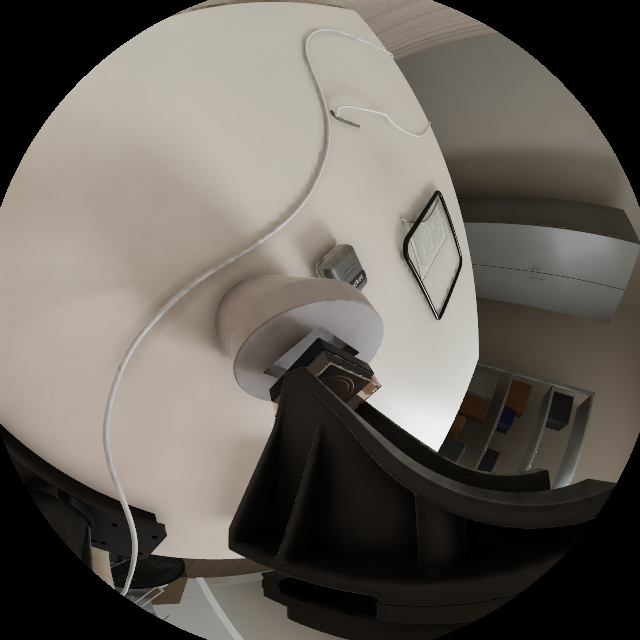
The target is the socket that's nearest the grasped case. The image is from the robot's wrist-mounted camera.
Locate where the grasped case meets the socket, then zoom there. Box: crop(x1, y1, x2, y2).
crop(190, 270, 390, 470)
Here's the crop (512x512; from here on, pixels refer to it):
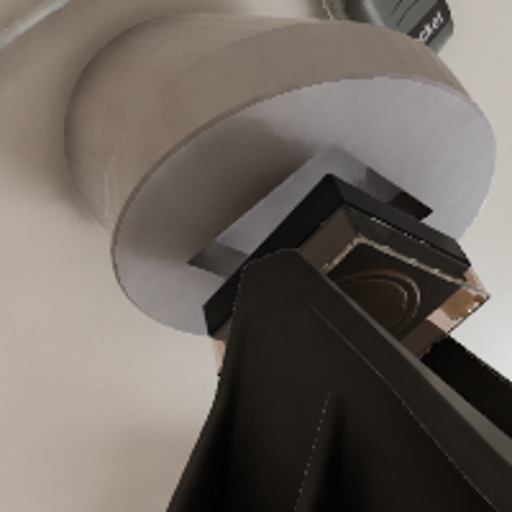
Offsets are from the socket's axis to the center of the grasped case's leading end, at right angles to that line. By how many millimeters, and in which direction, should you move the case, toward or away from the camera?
2 mm away from the camera
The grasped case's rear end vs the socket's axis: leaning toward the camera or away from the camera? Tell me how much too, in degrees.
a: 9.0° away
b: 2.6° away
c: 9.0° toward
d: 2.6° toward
c
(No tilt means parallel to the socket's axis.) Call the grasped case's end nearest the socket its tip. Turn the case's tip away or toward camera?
toward
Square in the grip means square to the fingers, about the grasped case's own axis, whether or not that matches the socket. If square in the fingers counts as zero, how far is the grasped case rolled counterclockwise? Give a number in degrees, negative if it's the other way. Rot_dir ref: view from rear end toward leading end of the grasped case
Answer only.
6.3
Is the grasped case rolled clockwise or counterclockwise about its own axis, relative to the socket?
Counterclockwise
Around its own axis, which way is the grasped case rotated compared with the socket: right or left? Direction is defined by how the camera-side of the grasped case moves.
Left
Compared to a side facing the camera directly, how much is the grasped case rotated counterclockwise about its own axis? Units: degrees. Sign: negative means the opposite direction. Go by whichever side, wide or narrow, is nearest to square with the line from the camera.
32.9
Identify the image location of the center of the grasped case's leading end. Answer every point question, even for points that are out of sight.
(333, 273)
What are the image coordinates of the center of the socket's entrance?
(317, 237)
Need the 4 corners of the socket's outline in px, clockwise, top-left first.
(185, 263), (331, 141), (435, 211), (308, 304)
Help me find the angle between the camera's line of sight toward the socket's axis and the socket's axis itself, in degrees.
57.0°
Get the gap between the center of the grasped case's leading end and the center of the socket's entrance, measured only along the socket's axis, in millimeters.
11 mm
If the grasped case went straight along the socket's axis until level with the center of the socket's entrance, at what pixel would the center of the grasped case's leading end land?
(317, 233)
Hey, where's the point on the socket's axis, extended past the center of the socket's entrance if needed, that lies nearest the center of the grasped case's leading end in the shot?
(334, 277)
